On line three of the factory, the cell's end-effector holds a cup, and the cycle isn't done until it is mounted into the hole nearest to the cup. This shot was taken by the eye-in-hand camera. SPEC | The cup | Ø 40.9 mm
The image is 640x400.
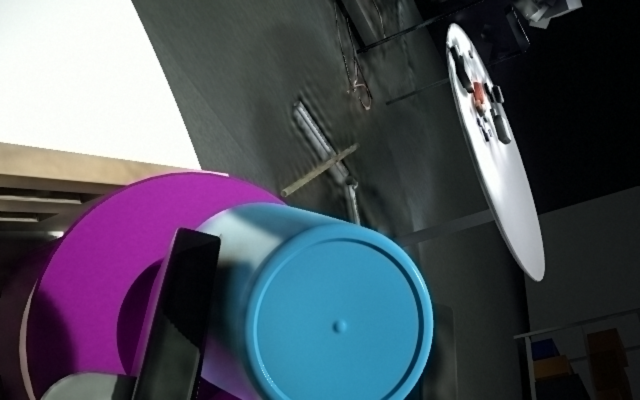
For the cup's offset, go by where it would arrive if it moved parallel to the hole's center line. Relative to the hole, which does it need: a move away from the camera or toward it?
toward
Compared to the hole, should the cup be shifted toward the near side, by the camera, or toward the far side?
Toward the near side, 4 mm.
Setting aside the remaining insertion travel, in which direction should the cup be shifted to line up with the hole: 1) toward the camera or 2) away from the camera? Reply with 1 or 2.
1
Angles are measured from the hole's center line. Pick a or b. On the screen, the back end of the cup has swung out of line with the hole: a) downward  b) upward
a
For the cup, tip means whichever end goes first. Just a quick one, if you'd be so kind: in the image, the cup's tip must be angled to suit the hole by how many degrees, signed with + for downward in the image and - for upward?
+8°
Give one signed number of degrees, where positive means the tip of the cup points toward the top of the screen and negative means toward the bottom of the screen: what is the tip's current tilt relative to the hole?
8
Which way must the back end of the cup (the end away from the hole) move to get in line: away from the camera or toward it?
Away from the camera
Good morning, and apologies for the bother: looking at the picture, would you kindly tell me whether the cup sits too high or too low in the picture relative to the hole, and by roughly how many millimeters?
Too high, by 5 mm
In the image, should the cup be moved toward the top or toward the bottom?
Bottom
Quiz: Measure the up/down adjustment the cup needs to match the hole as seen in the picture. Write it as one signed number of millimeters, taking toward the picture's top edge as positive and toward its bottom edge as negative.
-5 mm
